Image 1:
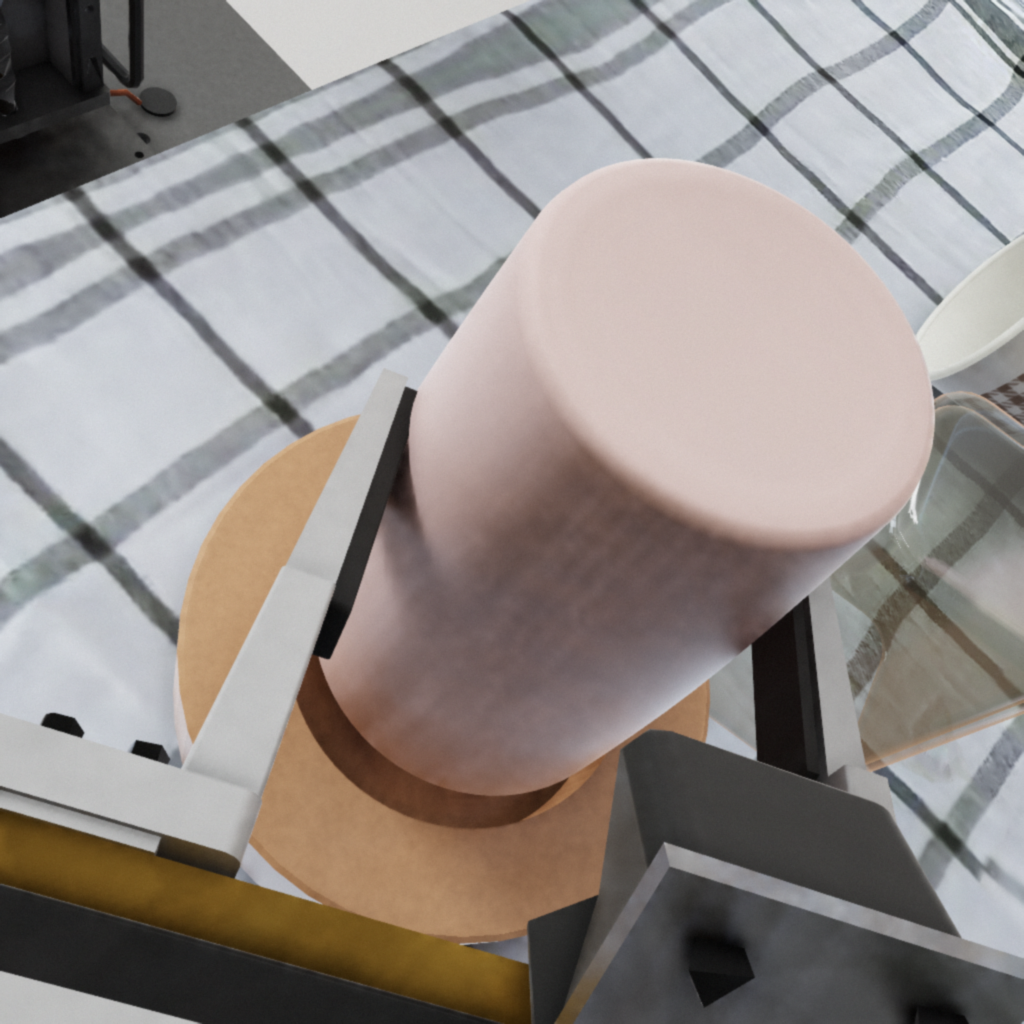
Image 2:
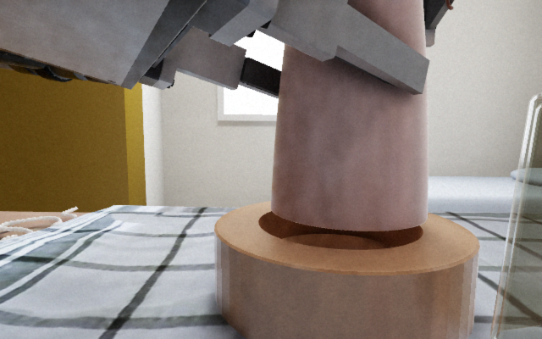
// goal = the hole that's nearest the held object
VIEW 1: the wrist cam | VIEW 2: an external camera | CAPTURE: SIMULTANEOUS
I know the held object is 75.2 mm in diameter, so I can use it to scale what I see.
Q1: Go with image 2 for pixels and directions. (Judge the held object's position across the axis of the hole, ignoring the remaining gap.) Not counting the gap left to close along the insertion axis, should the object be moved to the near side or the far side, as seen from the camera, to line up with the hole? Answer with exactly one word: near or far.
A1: near

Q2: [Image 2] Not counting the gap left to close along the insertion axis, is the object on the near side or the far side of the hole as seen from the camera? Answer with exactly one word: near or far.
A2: far

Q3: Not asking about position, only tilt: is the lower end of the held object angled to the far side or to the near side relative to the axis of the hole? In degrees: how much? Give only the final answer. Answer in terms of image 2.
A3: Near side, 1°

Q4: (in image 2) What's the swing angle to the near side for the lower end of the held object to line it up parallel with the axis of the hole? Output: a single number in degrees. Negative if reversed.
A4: -1

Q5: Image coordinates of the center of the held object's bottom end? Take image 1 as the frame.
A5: (485, 620)

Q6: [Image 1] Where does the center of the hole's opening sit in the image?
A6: (467, 642)

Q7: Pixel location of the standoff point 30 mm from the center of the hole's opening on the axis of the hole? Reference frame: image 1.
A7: (511, 597)

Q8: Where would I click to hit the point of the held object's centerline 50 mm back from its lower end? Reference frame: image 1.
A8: (570, 525)

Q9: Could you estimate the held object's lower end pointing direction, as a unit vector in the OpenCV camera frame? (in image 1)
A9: [-0.32, 0.43, 0.84]

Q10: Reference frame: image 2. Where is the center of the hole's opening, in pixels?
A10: (336, 221)

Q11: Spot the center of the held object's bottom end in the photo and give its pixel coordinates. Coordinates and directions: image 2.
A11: (345, 210)

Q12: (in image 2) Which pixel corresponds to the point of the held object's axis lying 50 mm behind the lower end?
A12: (348, 110)

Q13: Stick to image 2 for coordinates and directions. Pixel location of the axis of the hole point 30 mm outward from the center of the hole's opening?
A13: (338, 162)

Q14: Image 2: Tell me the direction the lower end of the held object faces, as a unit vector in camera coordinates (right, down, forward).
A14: [-0.02, 1.00, 0.10]

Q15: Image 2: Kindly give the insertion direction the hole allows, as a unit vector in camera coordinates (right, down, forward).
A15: [-0.01, 0.99, 0.11]

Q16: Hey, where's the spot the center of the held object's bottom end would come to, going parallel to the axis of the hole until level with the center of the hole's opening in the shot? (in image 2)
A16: (344, 221)

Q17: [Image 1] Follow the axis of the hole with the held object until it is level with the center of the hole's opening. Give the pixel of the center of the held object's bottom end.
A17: (477, 628)
